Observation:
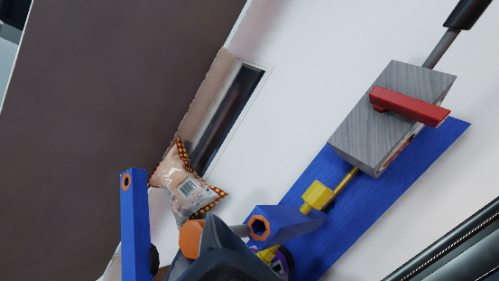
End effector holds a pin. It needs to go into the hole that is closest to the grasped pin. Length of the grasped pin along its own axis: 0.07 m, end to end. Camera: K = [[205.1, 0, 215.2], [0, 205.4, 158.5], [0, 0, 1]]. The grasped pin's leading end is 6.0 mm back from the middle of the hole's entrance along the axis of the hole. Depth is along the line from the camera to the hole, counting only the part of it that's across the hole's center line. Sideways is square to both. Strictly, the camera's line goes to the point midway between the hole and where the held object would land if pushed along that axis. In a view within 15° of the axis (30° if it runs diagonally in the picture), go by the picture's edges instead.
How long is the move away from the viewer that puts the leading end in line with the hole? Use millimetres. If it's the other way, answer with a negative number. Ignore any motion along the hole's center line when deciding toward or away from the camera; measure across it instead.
-7.0
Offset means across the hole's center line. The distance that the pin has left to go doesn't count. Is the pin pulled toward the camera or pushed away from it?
pushed
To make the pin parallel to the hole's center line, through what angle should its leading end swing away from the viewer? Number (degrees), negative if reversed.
-3.9
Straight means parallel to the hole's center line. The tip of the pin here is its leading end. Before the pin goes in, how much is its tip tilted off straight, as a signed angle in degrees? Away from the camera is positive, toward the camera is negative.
+3.9°
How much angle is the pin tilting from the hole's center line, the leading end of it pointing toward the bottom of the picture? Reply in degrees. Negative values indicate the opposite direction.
+0.9
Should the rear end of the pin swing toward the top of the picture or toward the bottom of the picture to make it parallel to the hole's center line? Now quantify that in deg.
0.9 degrees down
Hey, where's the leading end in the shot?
(247, 230)
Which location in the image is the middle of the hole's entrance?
(258, 227)
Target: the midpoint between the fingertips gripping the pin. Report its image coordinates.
(206, 228)
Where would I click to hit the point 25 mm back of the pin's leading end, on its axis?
(232, 232)
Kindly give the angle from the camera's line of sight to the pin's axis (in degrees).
26.8
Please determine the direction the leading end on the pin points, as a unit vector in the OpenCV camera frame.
[0.57, 0.20, 0.79]
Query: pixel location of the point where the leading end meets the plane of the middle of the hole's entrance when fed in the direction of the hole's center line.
(251, 229)
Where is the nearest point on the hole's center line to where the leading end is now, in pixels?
(255, 228)
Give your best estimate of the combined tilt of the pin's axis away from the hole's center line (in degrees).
4.0
